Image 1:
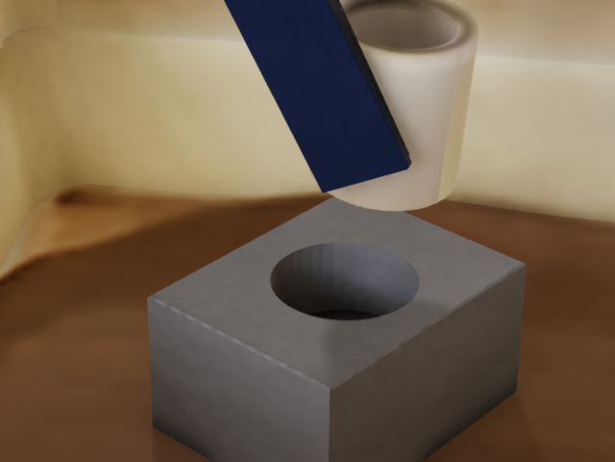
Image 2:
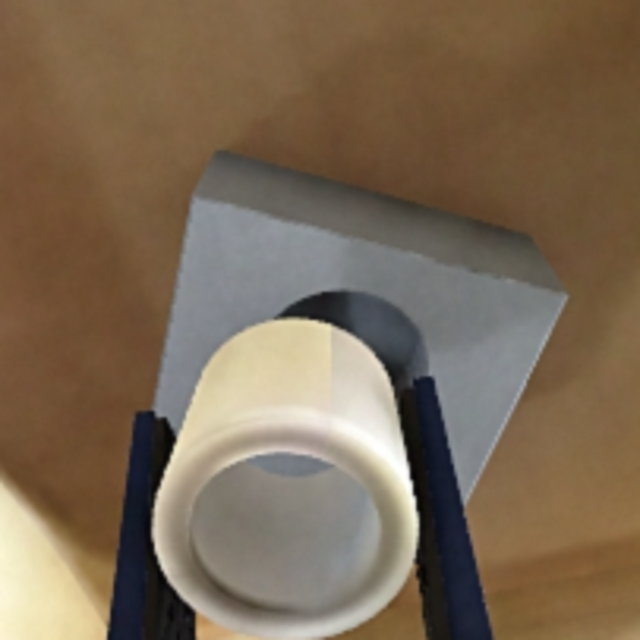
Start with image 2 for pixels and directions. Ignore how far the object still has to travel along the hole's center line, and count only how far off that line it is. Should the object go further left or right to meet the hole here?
right

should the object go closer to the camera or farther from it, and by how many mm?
farther from the camera, 6.4 mm

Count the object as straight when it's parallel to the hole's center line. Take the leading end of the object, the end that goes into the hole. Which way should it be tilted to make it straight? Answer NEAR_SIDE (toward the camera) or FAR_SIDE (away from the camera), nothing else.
NEAR_SIDE

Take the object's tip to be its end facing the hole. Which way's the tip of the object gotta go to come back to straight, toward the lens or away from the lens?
Toward
